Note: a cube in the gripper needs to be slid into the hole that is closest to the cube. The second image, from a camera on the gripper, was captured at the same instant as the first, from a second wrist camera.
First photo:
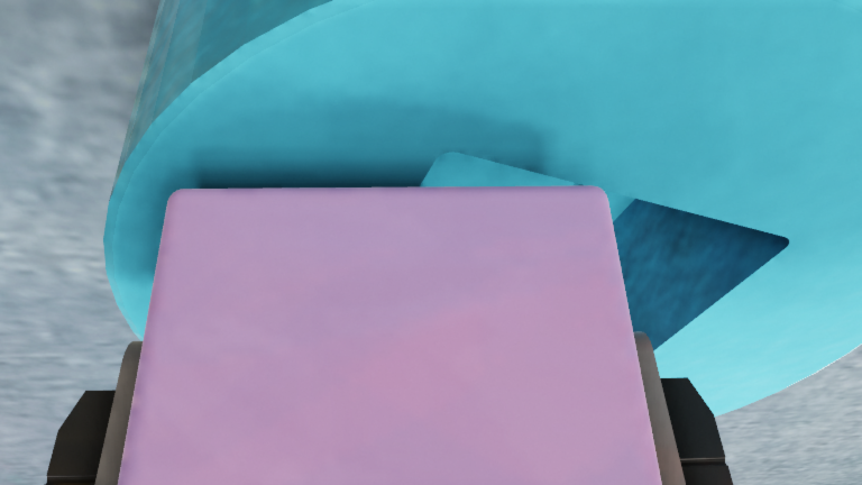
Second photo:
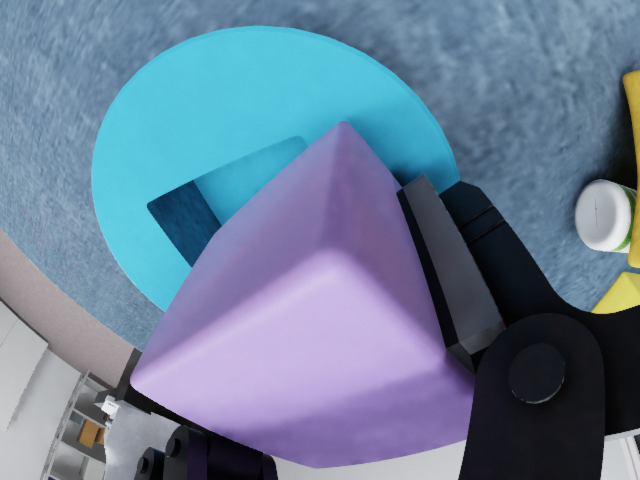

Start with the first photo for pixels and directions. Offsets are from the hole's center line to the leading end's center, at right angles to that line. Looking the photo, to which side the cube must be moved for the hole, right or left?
Right

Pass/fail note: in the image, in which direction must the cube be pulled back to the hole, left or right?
Right

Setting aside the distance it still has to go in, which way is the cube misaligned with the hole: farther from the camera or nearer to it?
Nearer

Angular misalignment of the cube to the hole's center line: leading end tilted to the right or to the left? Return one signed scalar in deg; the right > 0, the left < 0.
1

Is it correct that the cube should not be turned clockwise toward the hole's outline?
No

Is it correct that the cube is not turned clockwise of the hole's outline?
Yes

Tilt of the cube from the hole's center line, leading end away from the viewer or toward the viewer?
Toward

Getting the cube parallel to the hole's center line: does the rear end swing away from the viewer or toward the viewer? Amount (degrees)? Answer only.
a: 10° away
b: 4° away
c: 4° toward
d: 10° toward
c
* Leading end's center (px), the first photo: (392, 292)
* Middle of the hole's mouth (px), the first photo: (530, 307)
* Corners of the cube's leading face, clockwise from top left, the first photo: (166, 181), (608, 178), (540, 364), (243, 370)
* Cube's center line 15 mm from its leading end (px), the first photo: (393, 392)
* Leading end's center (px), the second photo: (335, 247)
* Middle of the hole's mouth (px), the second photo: (257, 249)
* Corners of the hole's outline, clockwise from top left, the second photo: (144, 204), (301, 133), (367, 290), (234, 318)
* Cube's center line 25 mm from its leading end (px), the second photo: (330, 314)
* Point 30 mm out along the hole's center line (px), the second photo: (232, 328)
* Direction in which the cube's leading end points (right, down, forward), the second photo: [0.09, -0.56, 0.82]
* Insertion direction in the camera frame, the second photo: [0.05, -0.61, 0.79]
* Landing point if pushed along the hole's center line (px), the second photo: (335, 237)
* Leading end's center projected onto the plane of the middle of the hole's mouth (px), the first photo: (391, 266)

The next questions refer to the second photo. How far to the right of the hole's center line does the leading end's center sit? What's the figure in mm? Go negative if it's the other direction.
23

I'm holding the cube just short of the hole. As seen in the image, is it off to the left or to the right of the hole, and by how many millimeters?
To the right, 23 mm

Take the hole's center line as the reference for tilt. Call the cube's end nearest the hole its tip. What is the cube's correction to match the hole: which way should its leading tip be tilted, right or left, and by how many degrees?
Left, 3 degrees
